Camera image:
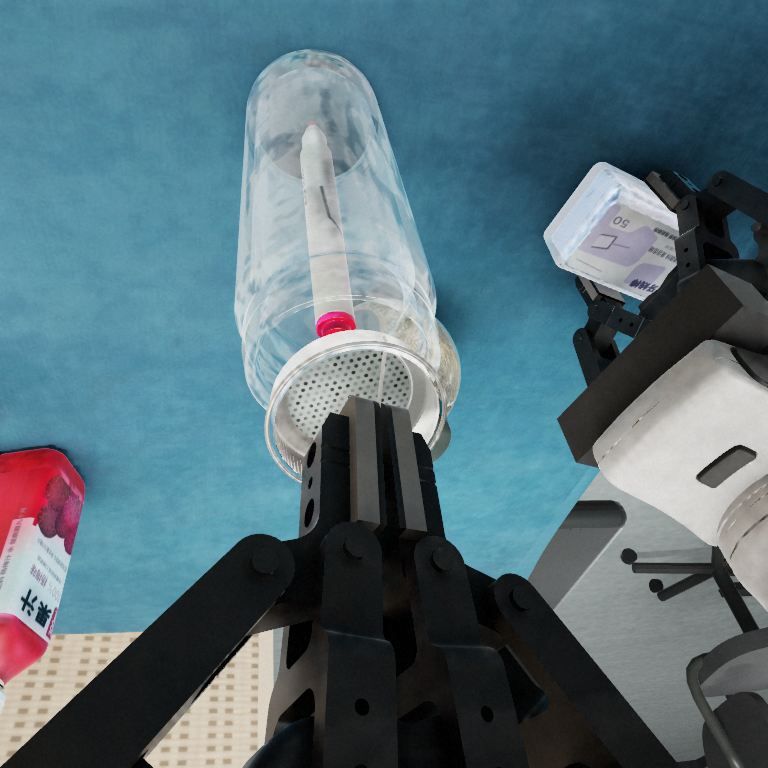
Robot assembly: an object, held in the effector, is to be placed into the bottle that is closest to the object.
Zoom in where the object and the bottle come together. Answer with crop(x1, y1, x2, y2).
crop(160, 220, 510, 570)
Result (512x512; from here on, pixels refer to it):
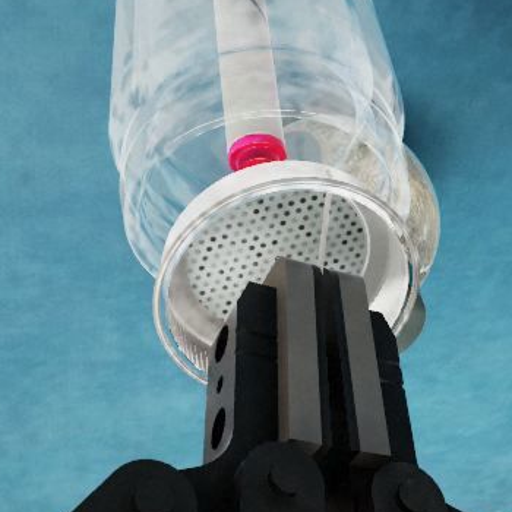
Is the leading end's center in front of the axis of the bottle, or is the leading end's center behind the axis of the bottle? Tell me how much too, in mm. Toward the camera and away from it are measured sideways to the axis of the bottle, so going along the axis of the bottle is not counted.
behind, 0.6 mm
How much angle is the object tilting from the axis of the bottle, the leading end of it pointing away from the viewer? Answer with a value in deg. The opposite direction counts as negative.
12
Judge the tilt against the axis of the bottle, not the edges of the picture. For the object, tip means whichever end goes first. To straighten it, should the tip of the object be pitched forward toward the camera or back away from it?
The tip should be pitched forward toward the camera.
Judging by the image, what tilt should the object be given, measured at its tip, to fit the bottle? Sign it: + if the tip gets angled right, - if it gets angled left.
7°
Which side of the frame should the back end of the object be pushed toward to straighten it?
Left
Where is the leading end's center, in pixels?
x=277, y=257
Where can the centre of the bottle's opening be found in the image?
x=270, y=221
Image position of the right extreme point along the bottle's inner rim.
x=398, y=205
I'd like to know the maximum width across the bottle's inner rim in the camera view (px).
261 px
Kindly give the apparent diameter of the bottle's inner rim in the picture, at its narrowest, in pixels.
185 px
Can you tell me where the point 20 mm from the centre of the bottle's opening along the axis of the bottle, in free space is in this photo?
x=279, y=294
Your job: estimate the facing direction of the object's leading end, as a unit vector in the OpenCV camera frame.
[-0.23, -0.54, 0.81]
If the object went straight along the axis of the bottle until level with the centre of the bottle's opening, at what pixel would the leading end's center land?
x=273, y=223
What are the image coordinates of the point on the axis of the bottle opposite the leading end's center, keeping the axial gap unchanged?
x=274, y=255
